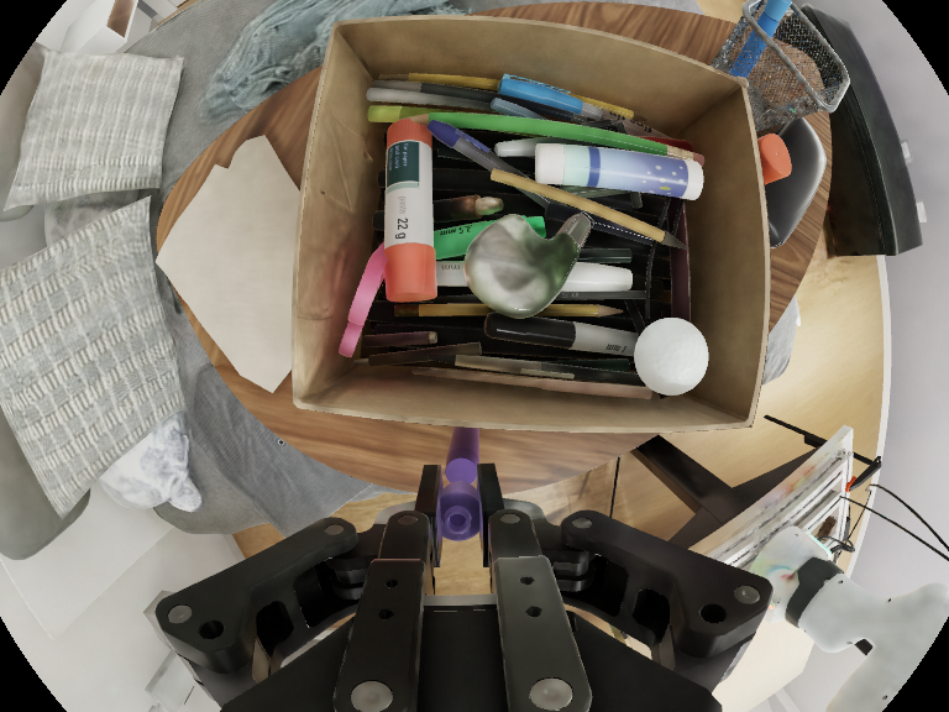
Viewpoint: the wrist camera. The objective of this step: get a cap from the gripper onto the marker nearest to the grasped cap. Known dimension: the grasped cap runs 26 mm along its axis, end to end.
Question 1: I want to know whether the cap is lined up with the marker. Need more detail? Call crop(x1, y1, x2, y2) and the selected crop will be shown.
crop(370, 430, 520, 580)
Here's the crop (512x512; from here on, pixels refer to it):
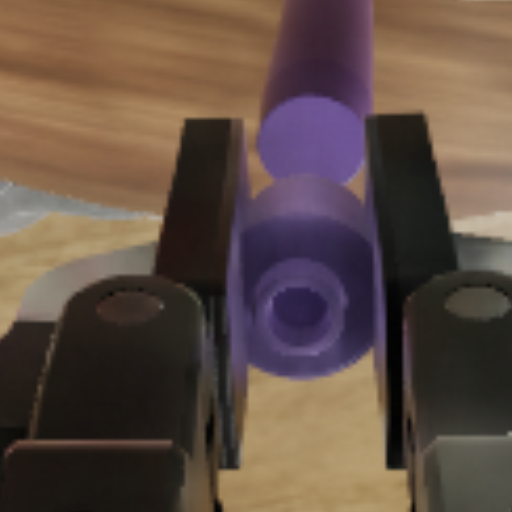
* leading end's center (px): [306, 238]
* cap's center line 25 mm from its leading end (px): [303, 311]
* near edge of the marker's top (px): [315, 94]
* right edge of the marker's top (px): [368, 149]
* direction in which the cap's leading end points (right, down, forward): [-0.02, 0.09, 1.00]
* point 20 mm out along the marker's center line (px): [308, 210]
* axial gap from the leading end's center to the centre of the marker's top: 31.8 mm
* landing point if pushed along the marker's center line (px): [312, 130]
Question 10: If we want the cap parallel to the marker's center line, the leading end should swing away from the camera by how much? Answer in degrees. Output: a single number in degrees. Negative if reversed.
-11
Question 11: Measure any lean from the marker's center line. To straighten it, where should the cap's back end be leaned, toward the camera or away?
It should be leaned away from the camera.
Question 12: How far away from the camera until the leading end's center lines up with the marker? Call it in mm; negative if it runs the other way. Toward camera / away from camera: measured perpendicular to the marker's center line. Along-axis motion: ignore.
2.4
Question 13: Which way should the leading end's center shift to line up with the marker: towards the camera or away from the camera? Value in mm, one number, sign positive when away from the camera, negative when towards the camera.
2.4
